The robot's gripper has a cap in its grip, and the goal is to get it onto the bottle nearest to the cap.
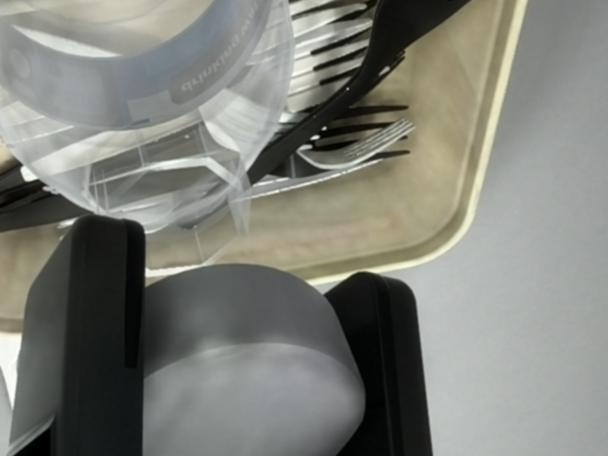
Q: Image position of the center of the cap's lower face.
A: [212, 355]
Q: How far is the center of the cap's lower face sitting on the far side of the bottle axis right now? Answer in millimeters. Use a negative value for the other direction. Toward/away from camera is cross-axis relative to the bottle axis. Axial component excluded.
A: -10
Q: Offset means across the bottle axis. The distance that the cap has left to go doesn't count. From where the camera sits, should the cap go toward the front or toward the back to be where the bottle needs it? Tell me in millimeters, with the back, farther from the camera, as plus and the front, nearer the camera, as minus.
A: +10 mm
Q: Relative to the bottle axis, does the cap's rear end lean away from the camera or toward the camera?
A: toward
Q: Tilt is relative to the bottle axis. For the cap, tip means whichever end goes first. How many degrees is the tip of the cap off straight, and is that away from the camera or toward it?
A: 3°, away from the camera
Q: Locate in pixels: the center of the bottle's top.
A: [176, 221]
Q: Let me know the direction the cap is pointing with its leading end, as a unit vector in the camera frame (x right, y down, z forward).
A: [-0.18, -0.73, 0.66]
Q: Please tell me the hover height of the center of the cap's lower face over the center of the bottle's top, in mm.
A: 34 mm
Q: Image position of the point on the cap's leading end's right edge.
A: [337, 324]
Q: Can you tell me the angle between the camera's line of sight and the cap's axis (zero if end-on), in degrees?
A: 49 degrees
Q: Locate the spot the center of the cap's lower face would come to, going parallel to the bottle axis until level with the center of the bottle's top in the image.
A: [165, 169]
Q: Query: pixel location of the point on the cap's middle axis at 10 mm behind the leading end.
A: [229, 423]
